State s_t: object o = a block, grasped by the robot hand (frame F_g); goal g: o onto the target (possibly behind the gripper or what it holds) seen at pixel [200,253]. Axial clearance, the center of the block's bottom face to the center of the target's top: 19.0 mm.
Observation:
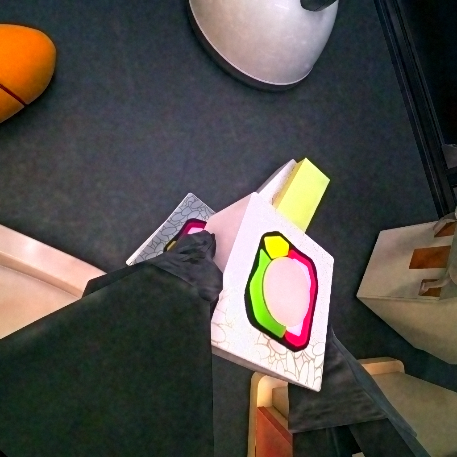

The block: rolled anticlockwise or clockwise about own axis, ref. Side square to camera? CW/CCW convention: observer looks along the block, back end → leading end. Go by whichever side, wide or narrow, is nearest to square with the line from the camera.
clockwise
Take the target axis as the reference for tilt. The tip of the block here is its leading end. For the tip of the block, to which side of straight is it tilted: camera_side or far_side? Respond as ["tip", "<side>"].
["tip", "camera_side"]
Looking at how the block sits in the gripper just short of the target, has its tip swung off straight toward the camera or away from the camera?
Its tip has swung 13° toward the camera.
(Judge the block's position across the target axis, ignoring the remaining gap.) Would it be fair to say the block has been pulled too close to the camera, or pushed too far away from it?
pushed
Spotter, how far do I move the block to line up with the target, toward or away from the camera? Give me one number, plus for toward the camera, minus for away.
+5.8 mm
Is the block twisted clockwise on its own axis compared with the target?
no
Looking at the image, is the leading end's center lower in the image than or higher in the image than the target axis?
lower
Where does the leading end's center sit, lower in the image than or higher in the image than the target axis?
lower
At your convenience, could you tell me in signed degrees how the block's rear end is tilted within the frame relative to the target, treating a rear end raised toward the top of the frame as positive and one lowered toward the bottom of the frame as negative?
+7°
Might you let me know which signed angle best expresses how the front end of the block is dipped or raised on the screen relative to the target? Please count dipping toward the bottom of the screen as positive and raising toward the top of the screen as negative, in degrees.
+7°
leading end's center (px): (231, 291)
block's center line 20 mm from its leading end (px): (276, 288)
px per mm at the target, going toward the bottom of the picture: 2.5
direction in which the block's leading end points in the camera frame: [-0.58, 0.26, 0.77]
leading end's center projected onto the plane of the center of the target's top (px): (213, 287)
